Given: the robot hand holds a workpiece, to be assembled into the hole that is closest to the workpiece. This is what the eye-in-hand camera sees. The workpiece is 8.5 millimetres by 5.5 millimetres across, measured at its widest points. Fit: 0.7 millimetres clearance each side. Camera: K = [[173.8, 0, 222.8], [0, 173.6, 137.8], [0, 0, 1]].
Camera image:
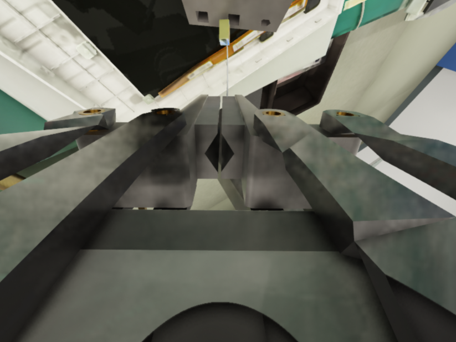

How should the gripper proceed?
Tilt the workpiece's back end 4 degrees left, pivoting on its leading end. Turn it 6 degrees clockwise, as seen from its back end. Shift the workpiece 5 mm right. Then guide it straight in.
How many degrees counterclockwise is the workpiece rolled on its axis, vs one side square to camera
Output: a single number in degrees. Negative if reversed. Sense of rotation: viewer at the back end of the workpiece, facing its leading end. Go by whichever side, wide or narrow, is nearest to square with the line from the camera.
+6
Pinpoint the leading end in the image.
(224, 23)
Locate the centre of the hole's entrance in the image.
(233, 20)
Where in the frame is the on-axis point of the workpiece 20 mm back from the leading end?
(224, 57)
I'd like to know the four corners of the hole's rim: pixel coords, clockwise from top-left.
(228, 13), (240, 15), (238, 25), (227, 24)
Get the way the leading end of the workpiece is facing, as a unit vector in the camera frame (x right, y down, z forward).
[0.01, -1.00, -0.05]
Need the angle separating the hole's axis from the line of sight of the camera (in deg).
58
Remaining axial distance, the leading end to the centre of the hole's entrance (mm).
2 mm
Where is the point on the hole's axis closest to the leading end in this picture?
(233, 23)
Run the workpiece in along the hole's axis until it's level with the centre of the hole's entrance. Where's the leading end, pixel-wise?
(225, 19)
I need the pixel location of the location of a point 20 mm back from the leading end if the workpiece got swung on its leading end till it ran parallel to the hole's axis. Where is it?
(221, 56)
